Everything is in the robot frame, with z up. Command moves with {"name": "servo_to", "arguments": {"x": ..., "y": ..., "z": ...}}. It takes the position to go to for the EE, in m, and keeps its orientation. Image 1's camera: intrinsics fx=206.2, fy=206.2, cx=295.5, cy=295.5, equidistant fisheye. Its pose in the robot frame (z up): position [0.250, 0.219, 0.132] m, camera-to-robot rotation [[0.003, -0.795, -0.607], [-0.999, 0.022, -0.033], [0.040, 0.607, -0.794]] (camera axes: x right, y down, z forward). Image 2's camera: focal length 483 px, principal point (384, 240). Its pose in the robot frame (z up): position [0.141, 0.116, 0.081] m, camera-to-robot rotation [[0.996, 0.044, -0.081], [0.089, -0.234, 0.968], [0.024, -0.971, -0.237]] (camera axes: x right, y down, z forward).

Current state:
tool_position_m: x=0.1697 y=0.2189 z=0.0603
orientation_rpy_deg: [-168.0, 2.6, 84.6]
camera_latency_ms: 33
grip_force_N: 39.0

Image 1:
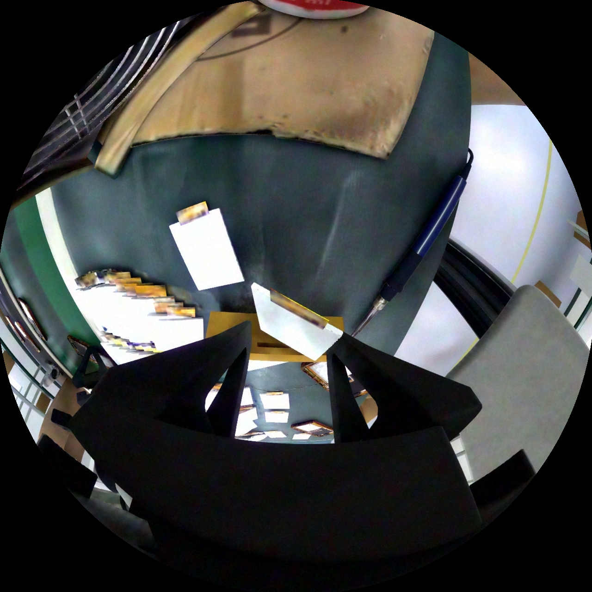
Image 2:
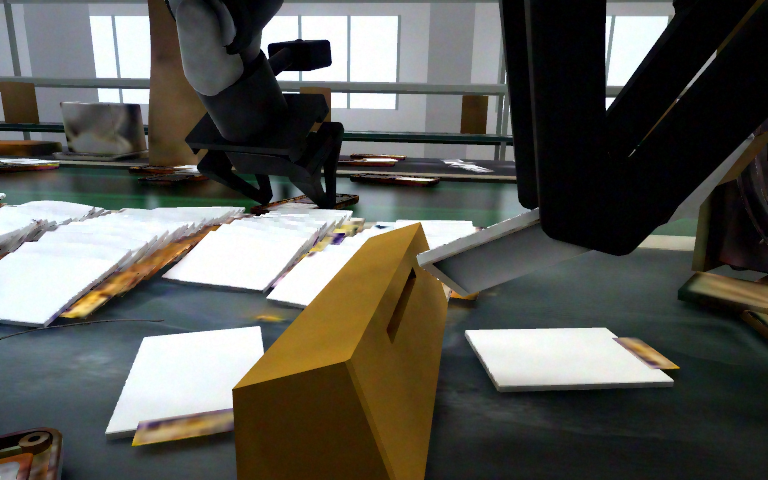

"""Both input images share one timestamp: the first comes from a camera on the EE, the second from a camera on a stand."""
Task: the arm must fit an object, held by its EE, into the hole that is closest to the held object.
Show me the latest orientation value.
[-168.0, 2.6, 84.6]
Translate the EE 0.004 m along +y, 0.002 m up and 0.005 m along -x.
{"name": "servo_to", "arguments": {"x": 0.1647, "y": 0.2229, "z": 0.0623}}
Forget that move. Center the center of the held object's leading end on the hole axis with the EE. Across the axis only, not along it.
{"name": "servo_to", "arguments": {"x": 0.1704, "y": 0.2188, "z": 0.0586}}
